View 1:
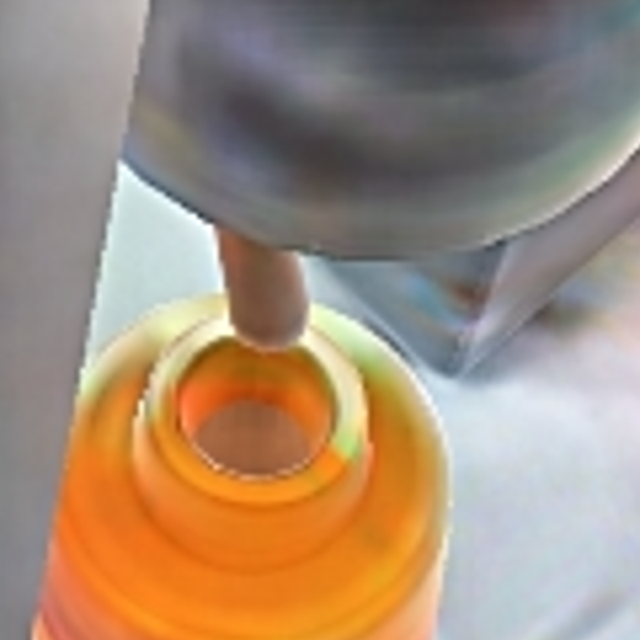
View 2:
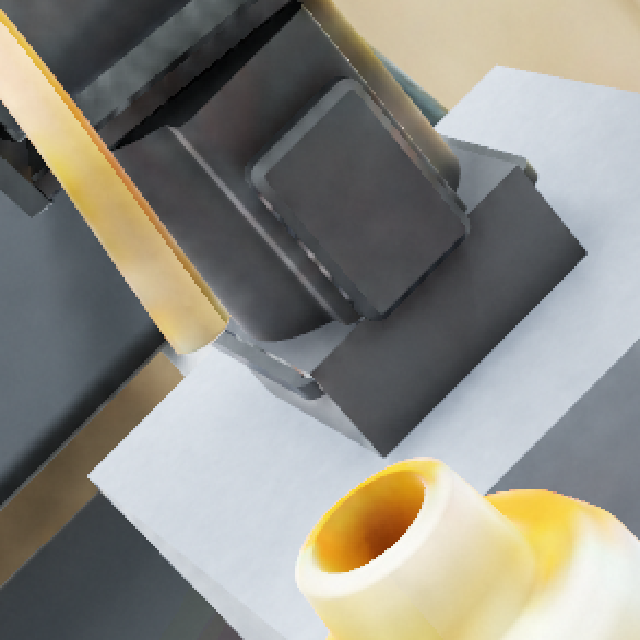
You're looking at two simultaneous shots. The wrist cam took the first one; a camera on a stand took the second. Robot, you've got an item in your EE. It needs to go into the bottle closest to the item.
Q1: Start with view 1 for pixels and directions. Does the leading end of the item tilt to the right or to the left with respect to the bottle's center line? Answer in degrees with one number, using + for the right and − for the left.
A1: -1
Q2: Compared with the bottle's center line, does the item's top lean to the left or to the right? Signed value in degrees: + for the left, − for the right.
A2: -1
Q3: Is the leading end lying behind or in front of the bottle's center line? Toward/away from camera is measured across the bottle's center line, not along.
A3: In front
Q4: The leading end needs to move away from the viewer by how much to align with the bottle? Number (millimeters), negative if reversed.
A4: 2.6
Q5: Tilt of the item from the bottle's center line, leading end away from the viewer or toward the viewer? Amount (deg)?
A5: 9 deg away
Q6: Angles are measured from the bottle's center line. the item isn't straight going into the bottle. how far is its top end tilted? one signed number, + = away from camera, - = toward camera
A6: -9°
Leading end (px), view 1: (268, 316)
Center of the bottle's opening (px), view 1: (256, 403)
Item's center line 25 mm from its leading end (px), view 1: (284, 235)
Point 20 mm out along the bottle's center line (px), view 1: (266, 321)
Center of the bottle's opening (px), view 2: (368, 523)
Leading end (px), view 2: (208, 339)
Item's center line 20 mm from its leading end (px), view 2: (83, 195)
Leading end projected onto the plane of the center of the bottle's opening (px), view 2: (364, 511)
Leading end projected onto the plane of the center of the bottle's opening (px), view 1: (255, 429)
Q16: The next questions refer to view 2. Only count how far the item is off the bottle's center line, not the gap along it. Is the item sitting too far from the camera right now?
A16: Yes
